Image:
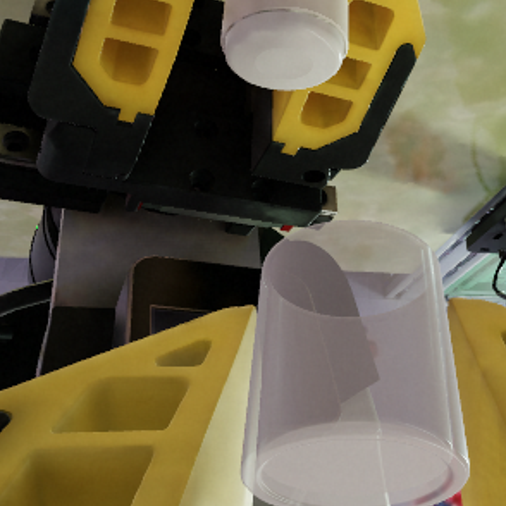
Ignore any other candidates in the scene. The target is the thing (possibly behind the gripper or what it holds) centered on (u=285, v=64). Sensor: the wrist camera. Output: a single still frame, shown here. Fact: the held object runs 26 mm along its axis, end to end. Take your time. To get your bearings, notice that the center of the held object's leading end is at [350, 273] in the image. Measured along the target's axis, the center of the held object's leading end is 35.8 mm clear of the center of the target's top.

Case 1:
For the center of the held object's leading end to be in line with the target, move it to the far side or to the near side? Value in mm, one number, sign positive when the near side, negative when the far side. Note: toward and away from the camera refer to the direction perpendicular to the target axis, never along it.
0
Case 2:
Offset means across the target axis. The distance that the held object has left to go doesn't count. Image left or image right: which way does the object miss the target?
Image right
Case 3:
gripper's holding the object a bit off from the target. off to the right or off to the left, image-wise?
to the right
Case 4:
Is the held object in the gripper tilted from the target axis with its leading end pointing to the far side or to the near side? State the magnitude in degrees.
far side, 16 degrees
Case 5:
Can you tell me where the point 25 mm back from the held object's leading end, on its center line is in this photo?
[354, 468]
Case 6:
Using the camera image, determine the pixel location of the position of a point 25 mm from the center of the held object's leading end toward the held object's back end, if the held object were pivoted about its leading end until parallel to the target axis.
[358, 481]
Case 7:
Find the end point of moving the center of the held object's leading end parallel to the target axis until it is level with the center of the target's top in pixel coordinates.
[343, 65]
